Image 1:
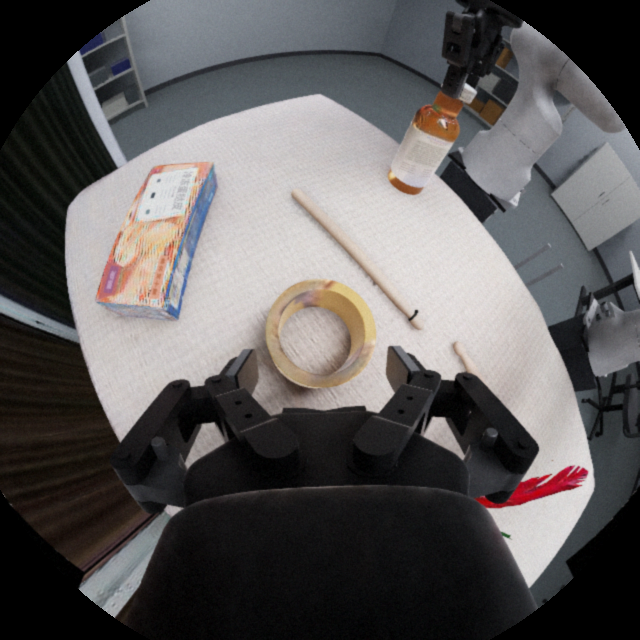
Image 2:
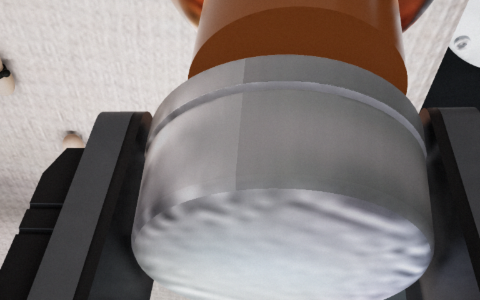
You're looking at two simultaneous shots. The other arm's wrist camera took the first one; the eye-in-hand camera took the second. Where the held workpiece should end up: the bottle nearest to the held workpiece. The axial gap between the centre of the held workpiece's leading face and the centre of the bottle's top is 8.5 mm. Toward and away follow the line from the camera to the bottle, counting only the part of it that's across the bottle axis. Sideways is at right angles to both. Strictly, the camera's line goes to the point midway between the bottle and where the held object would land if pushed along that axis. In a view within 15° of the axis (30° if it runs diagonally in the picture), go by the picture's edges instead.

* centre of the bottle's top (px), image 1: (451, 98)
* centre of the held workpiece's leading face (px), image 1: (455, 94)
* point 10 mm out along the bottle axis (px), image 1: (454, 92)
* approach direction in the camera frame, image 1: [-0.13, 0.28, 0.95]
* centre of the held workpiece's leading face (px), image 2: (283, 150)
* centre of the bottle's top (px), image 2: (295, 95)
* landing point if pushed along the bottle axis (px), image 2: (284, 108)
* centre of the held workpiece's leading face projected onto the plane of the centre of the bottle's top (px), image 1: (453, 99)
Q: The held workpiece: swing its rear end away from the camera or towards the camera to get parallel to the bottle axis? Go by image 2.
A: towards
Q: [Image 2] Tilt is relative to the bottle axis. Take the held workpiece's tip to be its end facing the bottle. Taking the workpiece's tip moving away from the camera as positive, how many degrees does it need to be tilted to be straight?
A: 2°
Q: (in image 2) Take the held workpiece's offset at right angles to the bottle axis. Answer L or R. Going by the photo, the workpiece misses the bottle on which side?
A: L
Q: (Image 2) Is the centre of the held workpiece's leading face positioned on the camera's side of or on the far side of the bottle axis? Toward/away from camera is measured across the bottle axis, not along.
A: far side
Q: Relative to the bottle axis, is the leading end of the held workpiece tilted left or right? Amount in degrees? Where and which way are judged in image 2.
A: left, 1 deg
